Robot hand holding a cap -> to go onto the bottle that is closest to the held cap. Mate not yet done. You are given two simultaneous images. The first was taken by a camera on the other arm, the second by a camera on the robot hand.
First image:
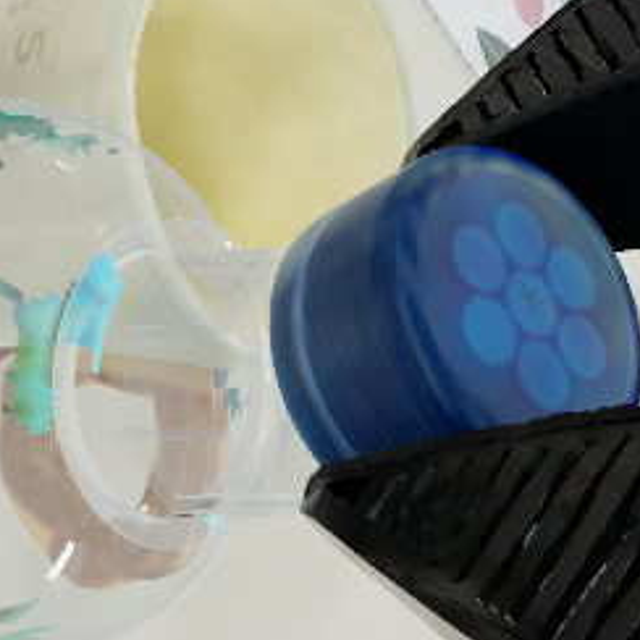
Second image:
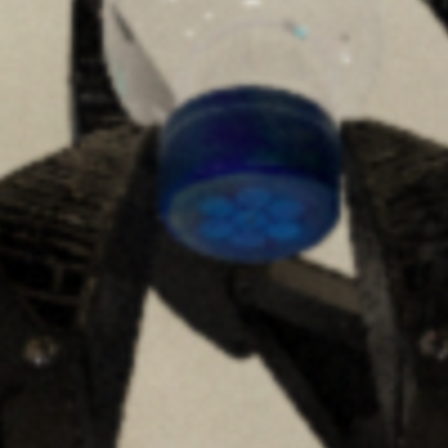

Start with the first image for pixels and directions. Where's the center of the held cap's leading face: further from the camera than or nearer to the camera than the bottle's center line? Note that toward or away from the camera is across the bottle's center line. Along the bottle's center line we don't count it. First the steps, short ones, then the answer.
The first image: leading end at (407,365), bottle at (307,381)
The second image: leading end at (250,140), bottle at (267,130)
Let g be the gap along the axis, d the offset away from the first image's camera, and s the offset downward in the first image
s ≈ -1.3 mm
In the first image it looks 9.1 mm out along the axis: 0.78 g + 0.63 d = 9.1
In the second image it looks 1.0 mm out along the axis: 0.54 g - 0.76 d - 0.37 s = 1.0
Solving: g = 7.8 mm, d = 4.8 mm
=> Further

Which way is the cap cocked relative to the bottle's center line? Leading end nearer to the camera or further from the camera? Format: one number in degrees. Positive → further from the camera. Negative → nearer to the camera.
13
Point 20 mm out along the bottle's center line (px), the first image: (493,377)
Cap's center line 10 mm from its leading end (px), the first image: (480,329)
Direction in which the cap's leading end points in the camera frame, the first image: [-0.67, 0.31, 0.68]
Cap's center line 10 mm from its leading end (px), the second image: (250,187)
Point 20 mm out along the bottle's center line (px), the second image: (282,193)
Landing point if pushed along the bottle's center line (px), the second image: (245,117)
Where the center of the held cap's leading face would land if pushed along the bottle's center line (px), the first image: (339,367)
